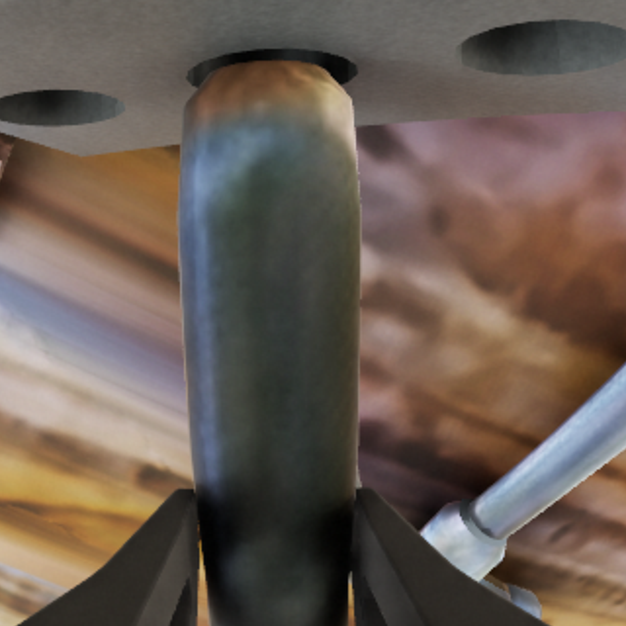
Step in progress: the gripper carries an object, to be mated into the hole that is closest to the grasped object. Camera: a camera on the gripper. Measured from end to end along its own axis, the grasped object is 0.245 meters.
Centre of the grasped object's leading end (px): (266, 75)
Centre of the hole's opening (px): (271, 75)
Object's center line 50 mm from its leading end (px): (271, 395)
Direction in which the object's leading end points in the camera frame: [-0.02, -1.00, -0.02]
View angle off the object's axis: 74 degrees
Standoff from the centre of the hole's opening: 1 mm
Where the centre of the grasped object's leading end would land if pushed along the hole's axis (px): (266, 68)
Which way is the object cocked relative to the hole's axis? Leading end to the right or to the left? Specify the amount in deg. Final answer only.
0 degrees
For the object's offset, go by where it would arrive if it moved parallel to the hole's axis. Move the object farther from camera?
Yes
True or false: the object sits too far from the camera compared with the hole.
False
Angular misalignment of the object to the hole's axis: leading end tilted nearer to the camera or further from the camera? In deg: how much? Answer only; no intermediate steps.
Nearer, 3 degrees
